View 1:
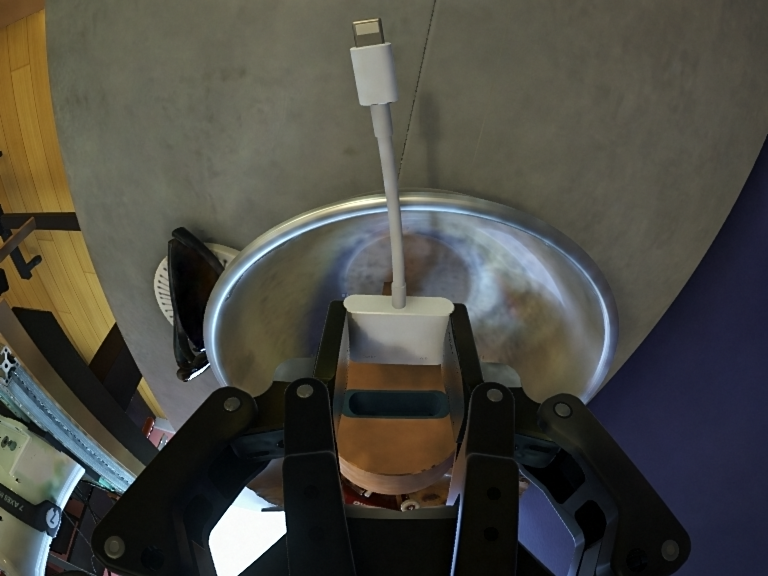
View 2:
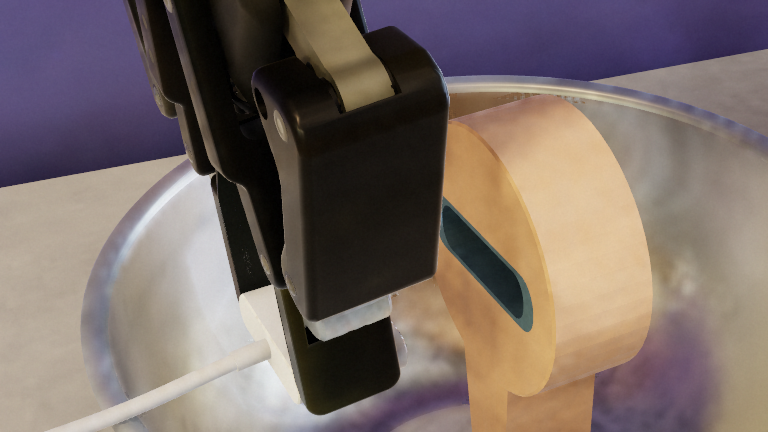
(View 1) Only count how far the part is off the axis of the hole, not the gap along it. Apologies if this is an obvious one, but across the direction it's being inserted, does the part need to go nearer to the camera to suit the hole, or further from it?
nearer

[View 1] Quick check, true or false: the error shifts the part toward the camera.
False

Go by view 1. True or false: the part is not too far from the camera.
False
